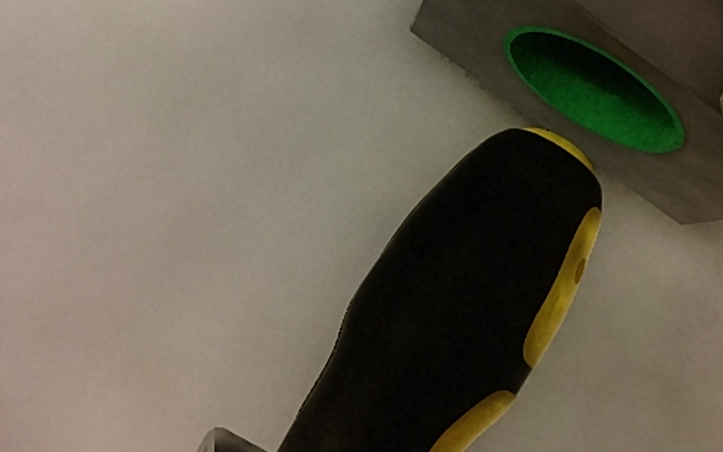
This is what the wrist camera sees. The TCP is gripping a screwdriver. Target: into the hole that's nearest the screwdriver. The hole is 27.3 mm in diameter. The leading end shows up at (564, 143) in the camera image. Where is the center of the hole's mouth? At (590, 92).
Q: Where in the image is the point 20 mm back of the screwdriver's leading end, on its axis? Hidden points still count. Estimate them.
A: (490, 258)

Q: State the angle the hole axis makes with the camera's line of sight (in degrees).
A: 68.5

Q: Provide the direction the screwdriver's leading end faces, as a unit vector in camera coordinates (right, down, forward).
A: [0.55, -0.79, 0.27]

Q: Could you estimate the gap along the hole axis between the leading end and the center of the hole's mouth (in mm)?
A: 7.9

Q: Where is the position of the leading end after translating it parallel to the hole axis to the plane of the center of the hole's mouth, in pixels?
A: (591, 101)

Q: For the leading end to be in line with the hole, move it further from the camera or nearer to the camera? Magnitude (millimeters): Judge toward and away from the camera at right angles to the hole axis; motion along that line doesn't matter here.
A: 2.5 mm nearer

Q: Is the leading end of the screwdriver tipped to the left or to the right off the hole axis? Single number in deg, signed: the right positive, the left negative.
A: 0.3

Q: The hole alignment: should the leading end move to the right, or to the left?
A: Left

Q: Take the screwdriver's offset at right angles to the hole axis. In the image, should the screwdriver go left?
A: Yes
